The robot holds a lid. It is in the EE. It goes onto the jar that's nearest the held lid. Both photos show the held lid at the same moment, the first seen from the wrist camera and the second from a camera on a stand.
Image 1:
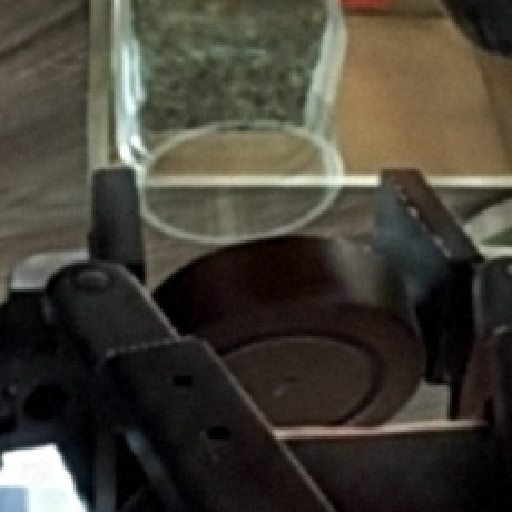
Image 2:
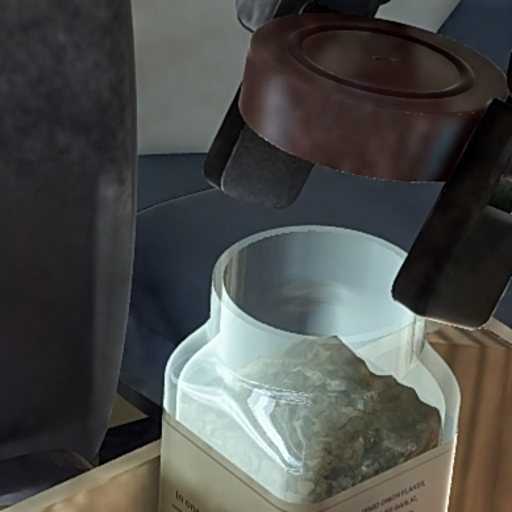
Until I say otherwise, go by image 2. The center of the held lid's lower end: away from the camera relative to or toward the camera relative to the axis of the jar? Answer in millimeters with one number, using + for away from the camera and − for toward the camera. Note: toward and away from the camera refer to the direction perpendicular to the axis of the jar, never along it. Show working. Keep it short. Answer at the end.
Image 2: leading end at (365, 127), jar at (320, 282)
Image 1: leading end at (274, 327), jar at (238, 186)
Let g be the gap along the axis, d the offset away from image 2's camera, and s the offset to the right in image 2
s ≈ 5.3 mm
In image 2 it looks 26.9 mm out along the axis: 0.84 g + 0.54 d = 26.9
In image 1 it looks 22.8 mm out along the axis: 0.82 g - 0.47 d - 0.32 s = 22.8
Solving: g = 30.9 mm, d = 1.8 mm
Answer: 1.8
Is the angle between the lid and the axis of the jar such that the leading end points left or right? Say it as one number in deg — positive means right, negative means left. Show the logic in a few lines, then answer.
Leading end at (365, 127)
10 mm back along its center line: (378, 73)
If it were straight, that would be at (370, 75)
The difference has a component of 7.4 px right
At about 5.99 px/mm, that's 7.4 / 5.99 = 1.2 mm
Its tail end leans asin(1.2 / 10) = 7° that way, so its leading end points left
Answer: -7
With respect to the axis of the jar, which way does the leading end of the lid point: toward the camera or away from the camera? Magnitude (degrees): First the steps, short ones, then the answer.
Leading end at (365, 127)
10 mm back along its center line: (378, 73)
If it were straight, that would be at (370, 75)
The difference has a component of 3.7 px away from the camera
At about 2.79 px/mm, that's 3.7 / 2.79 = 1.3 mm
Its tail end leans asin(1.3 / 10) = 7° that way, so its leading end points toward the camera
Answer: Toward, 7°
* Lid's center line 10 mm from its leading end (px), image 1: (282, 379)
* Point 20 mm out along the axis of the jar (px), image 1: (248, 284)
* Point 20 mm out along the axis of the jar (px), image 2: (329, 185)
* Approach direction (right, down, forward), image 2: [0.00, 0.82, 0.58]
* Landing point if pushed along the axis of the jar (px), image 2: (351, 279)
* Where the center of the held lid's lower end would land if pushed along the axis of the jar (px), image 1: (255, 169)
